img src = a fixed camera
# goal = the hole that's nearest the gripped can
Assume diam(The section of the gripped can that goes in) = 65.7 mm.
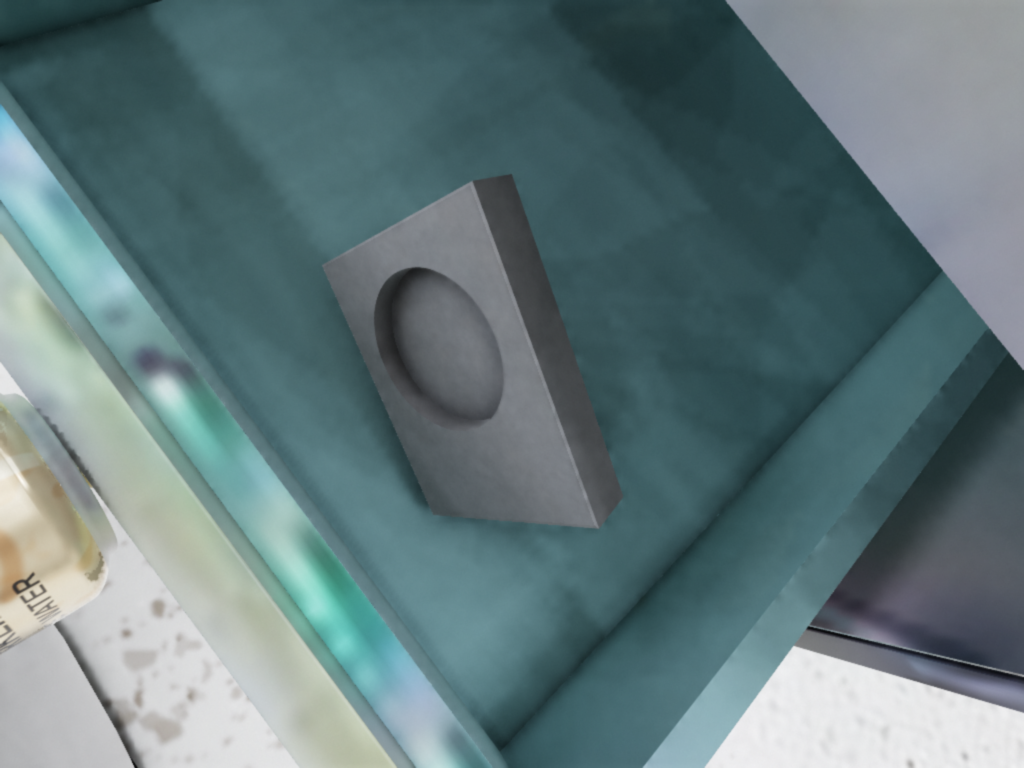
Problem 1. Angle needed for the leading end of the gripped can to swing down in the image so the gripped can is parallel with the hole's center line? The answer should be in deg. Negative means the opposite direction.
1
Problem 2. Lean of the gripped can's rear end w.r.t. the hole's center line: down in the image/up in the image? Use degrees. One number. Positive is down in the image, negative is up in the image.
1
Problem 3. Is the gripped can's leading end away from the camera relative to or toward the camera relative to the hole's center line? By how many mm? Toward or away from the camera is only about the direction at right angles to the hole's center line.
Away, 24 mm
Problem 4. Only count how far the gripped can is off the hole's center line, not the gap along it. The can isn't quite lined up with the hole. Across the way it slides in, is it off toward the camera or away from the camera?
away
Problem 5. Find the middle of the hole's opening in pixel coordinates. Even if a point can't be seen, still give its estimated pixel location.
[433, 353]
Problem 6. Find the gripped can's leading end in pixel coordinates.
[69, 473]
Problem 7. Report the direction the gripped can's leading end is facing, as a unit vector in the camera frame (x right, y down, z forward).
[0.59, -0.41, 0.70]
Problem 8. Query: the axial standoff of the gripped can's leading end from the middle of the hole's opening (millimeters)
114 mm
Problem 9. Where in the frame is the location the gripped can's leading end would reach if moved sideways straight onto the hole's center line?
[113, 517]
